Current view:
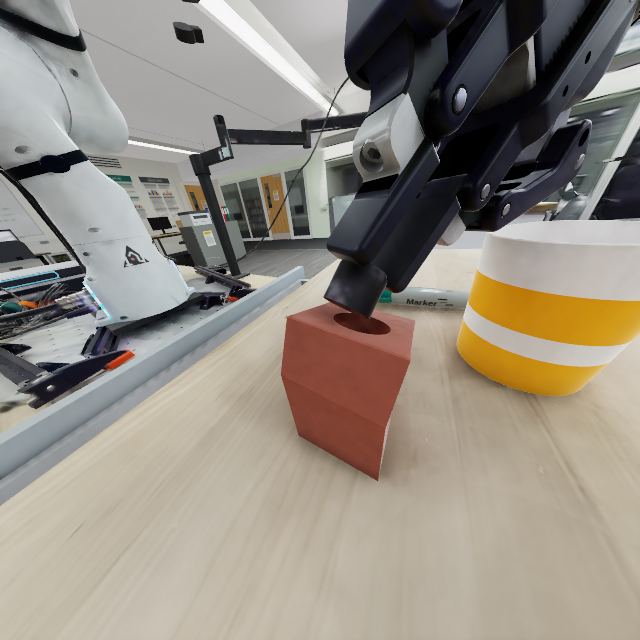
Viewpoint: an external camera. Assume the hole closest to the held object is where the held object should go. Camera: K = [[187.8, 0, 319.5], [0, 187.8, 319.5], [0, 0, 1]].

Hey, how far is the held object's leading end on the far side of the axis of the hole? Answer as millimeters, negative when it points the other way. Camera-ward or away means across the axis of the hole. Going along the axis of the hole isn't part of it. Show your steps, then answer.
Leading end at (345, 308), hole at (361, 322)
Gap along the axis ≈ 5.0 mm
Pushed straight in, it lands at (343, 319)
Its miss has a component of 1.7 px toward the camera
Scale that way ≈ 0.74 px/mm
Offset = 1.7 / 0.74 = 2.3 mm
Final answer: -2.3
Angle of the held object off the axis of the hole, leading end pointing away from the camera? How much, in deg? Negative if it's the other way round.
-19
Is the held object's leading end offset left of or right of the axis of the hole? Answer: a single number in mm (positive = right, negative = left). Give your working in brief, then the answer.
Leading end at (345, 308), hole at (361, 322)
Gap along the axis ≈ 5.0 mm
Pushed straight in, it lands at (343, 319)
Its miss has a component of 18.4 px left
Scale that way ≈ 2.49 px/mm
Offset = 18.4 / 2.49 = 7.4 mm
Final answer: -7.4
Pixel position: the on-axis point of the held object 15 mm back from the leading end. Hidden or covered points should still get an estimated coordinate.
(362, 273)
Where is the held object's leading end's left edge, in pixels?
(322, 297)
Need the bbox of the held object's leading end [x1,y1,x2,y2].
[323, 296, 369, 319]
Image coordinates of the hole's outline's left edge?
(333, 315)
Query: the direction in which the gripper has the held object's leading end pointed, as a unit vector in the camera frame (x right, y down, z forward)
[-0.44, 0.90, 0.04]
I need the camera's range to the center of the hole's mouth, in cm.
7.9 cm
